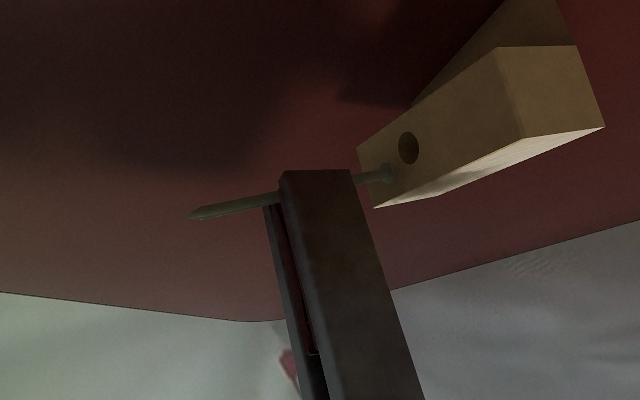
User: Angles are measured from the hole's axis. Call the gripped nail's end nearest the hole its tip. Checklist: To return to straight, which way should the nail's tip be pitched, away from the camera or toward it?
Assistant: The tip should be pitched 4.1° toward the camera.
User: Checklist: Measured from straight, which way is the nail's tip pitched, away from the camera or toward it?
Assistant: The tip is pitched 4.1° away from the camera.
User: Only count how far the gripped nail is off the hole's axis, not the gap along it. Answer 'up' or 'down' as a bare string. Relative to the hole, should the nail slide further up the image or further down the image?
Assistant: up
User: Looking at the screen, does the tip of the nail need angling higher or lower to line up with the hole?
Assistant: Lower
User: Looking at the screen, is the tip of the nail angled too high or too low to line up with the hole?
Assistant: Too high
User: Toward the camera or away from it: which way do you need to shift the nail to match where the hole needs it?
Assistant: Toward
